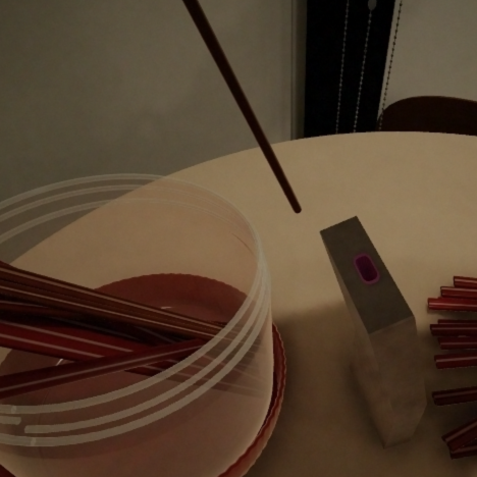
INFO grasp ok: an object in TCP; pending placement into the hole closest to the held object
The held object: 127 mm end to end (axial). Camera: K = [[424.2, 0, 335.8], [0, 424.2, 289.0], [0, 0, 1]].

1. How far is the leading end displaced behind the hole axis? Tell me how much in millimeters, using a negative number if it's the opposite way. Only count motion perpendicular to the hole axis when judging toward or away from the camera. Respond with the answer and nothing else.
+3.9
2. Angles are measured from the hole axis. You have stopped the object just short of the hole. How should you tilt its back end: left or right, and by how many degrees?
Right, 4.2°
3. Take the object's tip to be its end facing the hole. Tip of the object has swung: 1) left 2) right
2
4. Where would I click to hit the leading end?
[295, 203]
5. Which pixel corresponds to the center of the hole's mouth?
[366, 268]
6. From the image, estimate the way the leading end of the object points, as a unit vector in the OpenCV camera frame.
[0.29, 0.55, 0.78]
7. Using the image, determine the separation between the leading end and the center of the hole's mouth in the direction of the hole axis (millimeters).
21.9
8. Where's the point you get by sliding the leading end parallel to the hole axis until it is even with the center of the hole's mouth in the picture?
[321, 270]
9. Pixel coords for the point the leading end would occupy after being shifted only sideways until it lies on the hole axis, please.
[347, 199]
